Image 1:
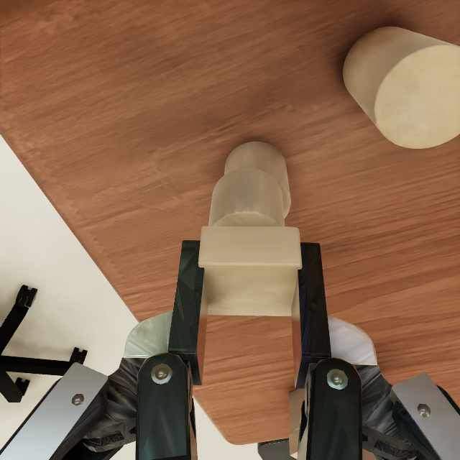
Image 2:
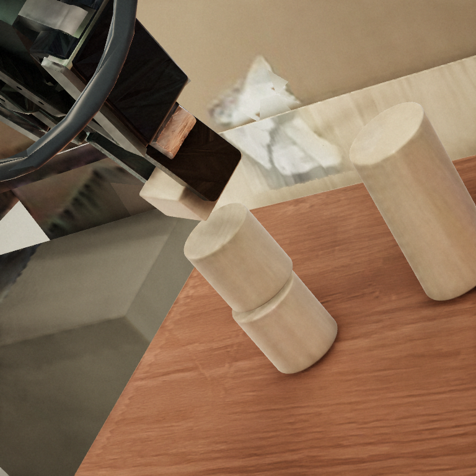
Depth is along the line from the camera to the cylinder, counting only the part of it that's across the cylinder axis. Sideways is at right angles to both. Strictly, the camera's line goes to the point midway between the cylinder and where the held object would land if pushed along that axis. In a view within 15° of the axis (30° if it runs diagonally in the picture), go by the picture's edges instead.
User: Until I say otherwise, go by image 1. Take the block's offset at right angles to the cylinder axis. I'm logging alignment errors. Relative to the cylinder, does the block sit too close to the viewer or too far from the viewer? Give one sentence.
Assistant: It sits too close to the viewer.
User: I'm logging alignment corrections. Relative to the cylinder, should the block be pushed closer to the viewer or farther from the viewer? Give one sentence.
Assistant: It should be pushed farther from the viewer.
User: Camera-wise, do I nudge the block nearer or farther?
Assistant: farther
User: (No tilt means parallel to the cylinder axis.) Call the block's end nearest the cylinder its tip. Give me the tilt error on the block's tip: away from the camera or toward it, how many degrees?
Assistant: Toward the camera, 12°
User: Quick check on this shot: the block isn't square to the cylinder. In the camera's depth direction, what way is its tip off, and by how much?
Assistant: Toward the camera, 12°
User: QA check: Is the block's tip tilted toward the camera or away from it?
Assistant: The tip is tilted 12° toward the camera.
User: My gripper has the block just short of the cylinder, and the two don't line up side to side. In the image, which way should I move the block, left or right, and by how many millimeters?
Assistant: Left, 1.8 mm
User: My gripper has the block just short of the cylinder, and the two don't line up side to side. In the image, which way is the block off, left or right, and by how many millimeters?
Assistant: Right, 1.8 mm
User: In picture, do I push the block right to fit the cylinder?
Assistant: No
